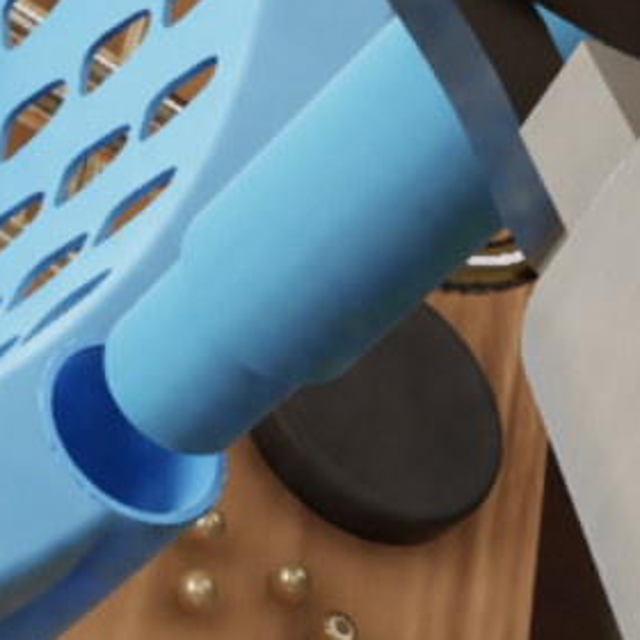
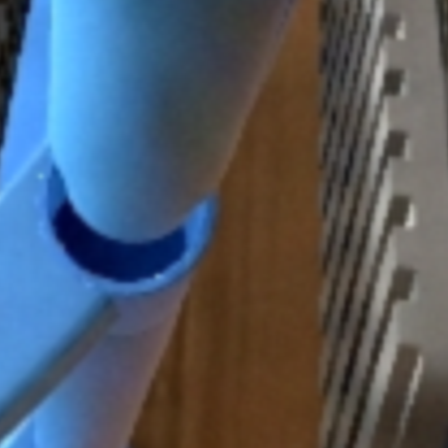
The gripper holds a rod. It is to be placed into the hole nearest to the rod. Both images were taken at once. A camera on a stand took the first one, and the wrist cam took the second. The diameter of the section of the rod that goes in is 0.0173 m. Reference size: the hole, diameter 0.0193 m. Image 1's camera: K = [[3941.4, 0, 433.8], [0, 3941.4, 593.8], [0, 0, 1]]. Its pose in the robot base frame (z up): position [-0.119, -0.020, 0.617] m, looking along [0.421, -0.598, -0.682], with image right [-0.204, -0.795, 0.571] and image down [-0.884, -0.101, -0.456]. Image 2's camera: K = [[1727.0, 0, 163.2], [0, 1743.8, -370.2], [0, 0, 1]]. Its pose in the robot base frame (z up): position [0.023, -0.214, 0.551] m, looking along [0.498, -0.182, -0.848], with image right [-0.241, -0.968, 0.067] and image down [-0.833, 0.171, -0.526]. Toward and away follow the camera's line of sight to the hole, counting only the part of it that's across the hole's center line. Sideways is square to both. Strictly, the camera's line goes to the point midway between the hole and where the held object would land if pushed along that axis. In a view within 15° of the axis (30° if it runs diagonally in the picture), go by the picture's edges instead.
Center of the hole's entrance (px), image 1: [135, 428]
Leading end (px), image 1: [173, 385]
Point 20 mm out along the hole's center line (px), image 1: [239, 331]
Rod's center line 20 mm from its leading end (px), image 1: [279, 285]
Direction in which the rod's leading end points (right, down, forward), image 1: [-0.57, 0.46, 0.68]
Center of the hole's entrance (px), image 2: [126, 199]
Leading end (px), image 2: [134, 170]
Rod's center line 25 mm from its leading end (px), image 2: [145, 110]
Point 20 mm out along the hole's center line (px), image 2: [134, 156]
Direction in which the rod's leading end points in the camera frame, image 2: [-0.06, 0.53, 0.85]
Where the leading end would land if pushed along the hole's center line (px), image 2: [131, 184]
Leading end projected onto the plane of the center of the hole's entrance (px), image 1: [141, 416]
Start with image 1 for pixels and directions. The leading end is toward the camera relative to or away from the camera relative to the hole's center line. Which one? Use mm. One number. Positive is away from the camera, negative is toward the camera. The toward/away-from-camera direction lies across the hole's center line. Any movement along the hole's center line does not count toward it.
1.9
